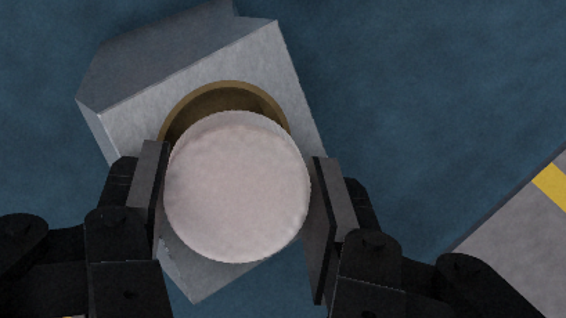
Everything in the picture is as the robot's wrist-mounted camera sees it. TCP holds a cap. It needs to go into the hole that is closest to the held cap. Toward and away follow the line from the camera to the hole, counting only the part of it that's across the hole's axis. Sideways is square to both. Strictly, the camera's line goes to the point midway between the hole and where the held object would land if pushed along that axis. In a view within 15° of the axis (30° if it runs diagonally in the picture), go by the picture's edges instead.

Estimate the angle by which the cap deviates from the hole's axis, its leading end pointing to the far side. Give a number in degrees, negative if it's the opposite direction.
18

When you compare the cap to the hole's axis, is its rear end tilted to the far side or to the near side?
near side

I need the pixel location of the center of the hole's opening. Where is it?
[225, 154]

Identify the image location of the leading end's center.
[235, 176]

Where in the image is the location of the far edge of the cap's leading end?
[290, 213]

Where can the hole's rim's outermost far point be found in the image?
[276, 183]

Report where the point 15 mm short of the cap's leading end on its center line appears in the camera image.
[236, 194]

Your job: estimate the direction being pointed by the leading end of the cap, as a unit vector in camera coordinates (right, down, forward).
[-0.01, -0.27, 0.96]

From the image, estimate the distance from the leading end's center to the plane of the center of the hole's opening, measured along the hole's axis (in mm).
9.2 mm

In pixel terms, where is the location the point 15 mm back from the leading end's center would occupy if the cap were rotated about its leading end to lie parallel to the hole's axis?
[258, 190]

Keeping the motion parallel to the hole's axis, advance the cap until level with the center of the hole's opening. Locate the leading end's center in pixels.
[222, 169]

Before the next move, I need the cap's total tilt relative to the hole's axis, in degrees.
23 deg
